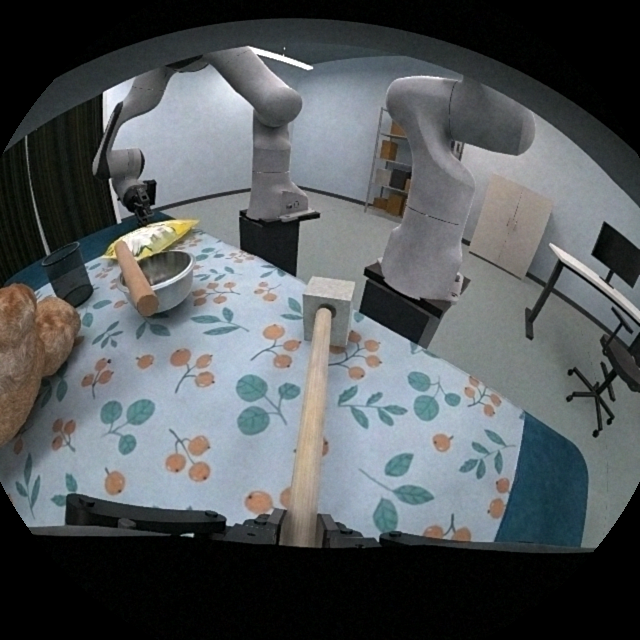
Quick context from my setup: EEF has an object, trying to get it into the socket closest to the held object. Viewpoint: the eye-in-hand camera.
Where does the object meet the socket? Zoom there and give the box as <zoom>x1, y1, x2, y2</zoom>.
<zoom>280, 270, 380, 370</zoom>
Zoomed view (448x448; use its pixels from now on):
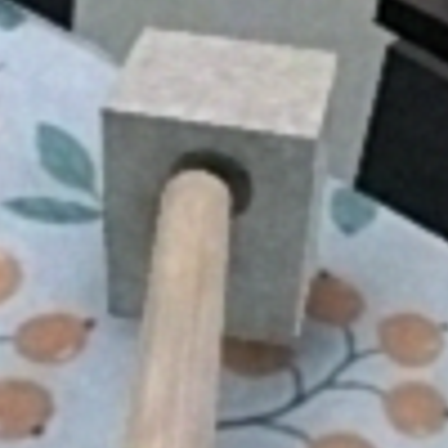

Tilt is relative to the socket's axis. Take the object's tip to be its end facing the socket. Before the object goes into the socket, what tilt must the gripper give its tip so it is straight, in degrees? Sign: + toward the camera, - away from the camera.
+6°

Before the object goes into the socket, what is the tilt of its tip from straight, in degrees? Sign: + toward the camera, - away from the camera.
-6°

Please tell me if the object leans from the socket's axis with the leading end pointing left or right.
Left

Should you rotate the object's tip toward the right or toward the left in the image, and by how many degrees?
Toward the right, 8°
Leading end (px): (196, 198)
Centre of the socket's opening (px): (209, 186)
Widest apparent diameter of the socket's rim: 88 px
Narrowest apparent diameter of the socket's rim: 70 px
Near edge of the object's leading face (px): (206, 170)
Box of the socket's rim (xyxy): [167, 149, 253, 221]
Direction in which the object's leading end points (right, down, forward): [0.07, -0.56, 0.82]
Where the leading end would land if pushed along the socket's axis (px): (201, 185)
